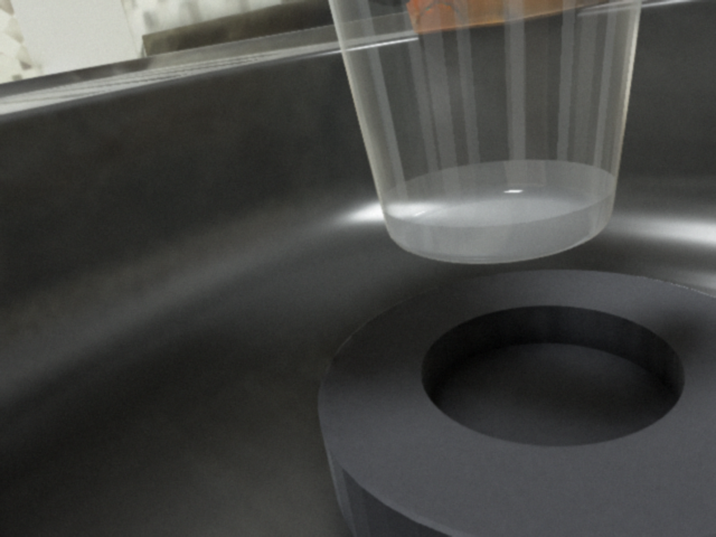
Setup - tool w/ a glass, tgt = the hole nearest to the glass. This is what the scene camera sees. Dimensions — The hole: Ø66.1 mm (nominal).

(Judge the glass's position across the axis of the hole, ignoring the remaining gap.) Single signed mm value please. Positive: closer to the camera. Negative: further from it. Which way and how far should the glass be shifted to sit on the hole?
26.9
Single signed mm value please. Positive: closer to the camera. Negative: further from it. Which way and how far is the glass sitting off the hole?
-26.9
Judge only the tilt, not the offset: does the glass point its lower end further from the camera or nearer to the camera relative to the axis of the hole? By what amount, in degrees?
Nearer, 1 degree
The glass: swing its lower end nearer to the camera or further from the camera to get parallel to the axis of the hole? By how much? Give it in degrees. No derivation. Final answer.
Further, 1 degree
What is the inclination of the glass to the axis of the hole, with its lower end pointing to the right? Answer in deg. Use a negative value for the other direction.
-1
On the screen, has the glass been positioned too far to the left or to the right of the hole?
It has been positioned too far to the left.
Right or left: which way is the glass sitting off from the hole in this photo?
left
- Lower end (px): [495, 226]
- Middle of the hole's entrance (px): [544, 363]
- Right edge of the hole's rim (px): [680, 360]
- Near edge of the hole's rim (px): [554, 446]
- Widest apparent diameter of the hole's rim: 264 px
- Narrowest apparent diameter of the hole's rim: 140 px
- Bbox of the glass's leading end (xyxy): [393, 196, 606, 267]
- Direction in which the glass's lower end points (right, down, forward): [0.15, 0.92, 0.37]
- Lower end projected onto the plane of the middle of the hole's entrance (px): [502, 316]
